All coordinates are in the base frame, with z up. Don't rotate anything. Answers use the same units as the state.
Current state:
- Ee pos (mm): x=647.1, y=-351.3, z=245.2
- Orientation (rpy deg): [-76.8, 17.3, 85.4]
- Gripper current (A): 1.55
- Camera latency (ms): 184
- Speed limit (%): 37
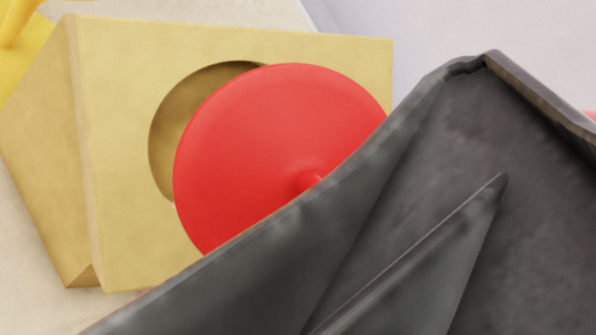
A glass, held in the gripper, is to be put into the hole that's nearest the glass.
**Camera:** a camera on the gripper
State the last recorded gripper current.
1.55 A
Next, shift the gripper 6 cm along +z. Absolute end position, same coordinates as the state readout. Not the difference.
x=647.1, y=-351.3, z=305.2
